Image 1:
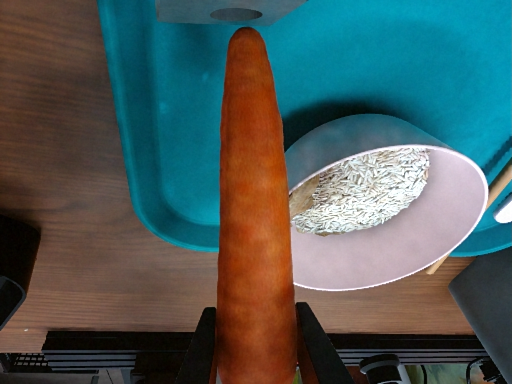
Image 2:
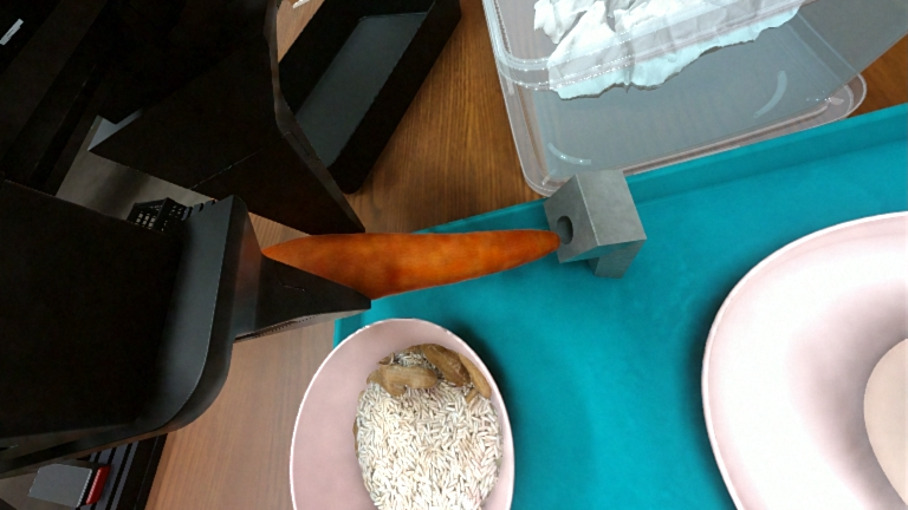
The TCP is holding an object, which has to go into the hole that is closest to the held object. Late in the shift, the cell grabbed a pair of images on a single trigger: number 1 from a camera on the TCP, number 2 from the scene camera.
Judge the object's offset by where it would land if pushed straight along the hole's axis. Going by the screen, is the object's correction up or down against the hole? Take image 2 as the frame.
The correction is up on the screen.
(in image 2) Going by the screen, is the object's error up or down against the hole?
The error is down on the screen.
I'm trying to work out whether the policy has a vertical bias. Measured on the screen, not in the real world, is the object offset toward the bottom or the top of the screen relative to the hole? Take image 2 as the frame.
Bottom
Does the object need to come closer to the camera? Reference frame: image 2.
Yes.
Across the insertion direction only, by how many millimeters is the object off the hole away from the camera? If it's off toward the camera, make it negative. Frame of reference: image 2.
+2.8 mm
